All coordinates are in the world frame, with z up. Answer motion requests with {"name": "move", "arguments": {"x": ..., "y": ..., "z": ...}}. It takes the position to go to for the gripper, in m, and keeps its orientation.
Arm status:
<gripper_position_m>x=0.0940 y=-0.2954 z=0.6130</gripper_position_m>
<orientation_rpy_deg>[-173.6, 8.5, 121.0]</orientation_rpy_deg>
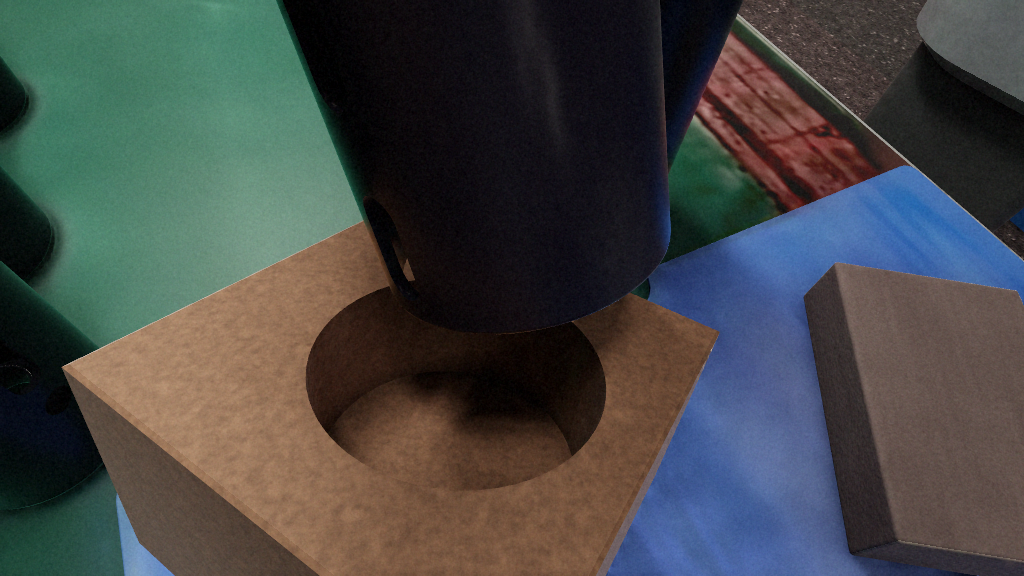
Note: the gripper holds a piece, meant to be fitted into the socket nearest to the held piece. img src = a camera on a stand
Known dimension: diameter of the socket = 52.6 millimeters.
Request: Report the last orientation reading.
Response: [-173.6, 8.5, 121.0]
